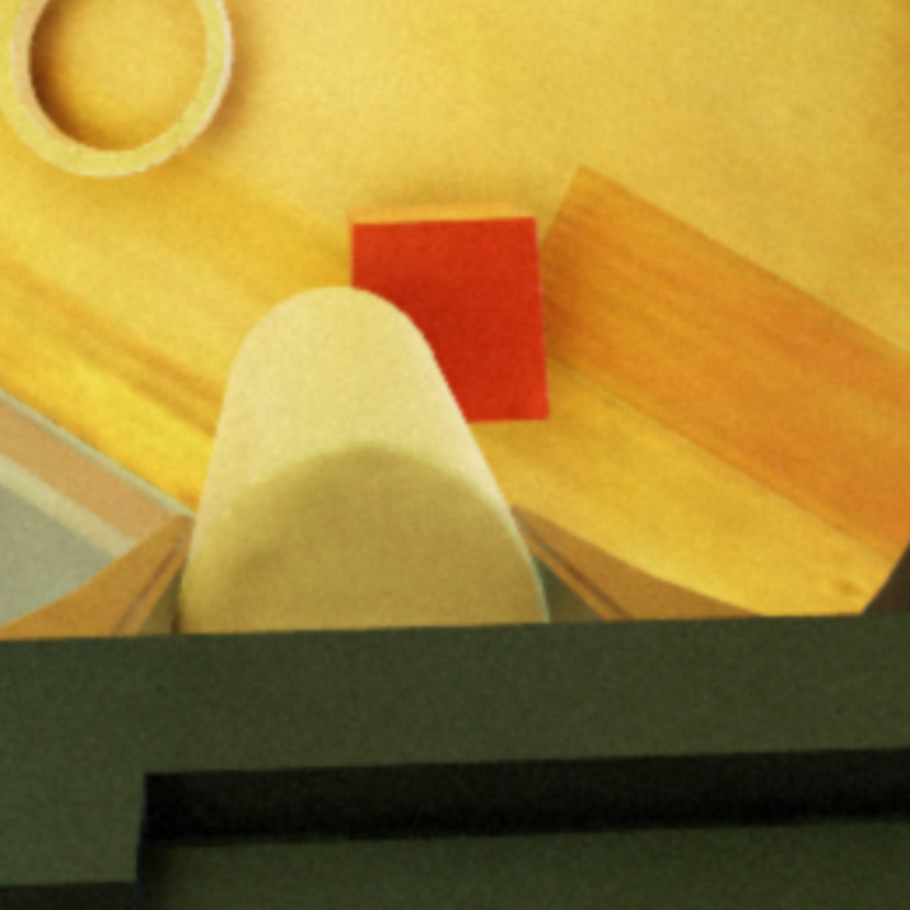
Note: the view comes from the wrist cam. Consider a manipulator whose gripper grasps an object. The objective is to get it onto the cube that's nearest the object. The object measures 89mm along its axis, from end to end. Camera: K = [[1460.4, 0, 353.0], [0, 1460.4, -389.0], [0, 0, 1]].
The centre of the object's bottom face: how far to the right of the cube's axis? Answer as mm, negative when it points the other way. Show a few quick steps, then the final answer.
Leading end at (334, 404), cube at (449, 320)
Gap along the axis ≈ 25.4 mm
Pushed straight on, it lands at (331, 371)
Its miss has a component of 118.0 px to the left
Scale that way ≈ 6.66 px/mm
Offset = 118.0 / 6.66 = 17.7 mm
Answer: -17.7
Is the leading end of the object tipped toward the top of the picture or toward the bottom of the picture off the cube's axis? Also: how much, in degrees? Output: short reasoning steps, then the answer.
Leading end at (334, 404)
50 mm back along its center line: (346, 511)
If it were straight, that would be at (341, 500)
The difference has a component of 10.4 px toward the bottom of the picture
At about 11.43 px/mm, that's 10.4 / 11.43 = 0.9 mm
Its rear end leans asin(0.9 / 50) = 1° that way, so its leading end points toward the top of the picture
Answer: up, 1°
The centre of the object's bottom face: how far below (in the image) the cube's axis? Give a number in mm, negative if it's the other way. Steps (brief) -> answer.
Leading end at (334, 404), cube at (449, 320)
Gap along the axis ≈ 25.4 mm
Pushed straight on, it lands at (331, 371)
Its miss has a component of 50.5 px toward the bottom of the picture
Scale that way ≈ 7.39 px/mm
Offset = 50.5 / 7.39 = 6.8 mm
Answer: +6.8
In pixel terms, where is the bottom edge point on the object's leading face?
(333, 528)
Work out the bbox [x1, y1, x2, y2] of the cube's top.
[350, 216, 551, 430]
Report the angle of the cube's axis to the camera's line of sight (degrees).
9°
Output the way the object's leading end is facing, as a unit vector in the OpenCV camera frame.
[-0.04, 0.30, 0.95]
